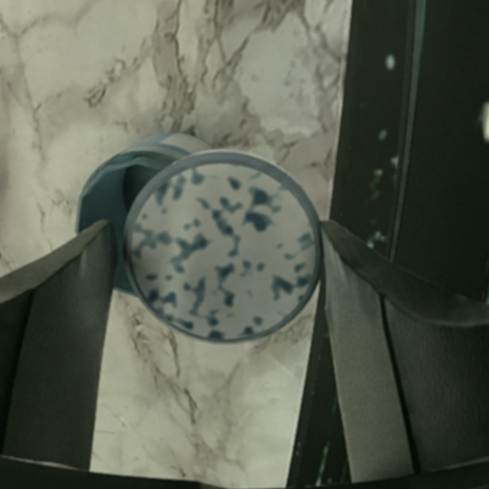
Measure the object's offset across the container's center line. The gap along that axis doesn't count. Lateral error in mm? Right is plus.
35.1 mm

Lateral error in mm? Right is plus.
35.1 mm

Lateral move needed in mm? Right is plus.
-35.1 mm

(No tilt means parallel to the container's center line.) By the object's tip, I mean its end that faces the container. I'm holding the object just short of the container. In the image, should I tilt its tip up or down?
Up

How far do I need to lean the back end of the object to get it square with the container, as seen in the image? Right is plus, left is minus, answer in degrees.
-5°

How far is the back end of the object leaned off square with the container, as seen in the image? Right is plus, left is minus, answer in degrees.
5°

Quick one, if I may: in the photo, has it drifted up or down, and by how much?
Up, 4.0 mm

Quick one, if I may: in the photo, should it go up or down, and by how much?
Down, 4.0 mm
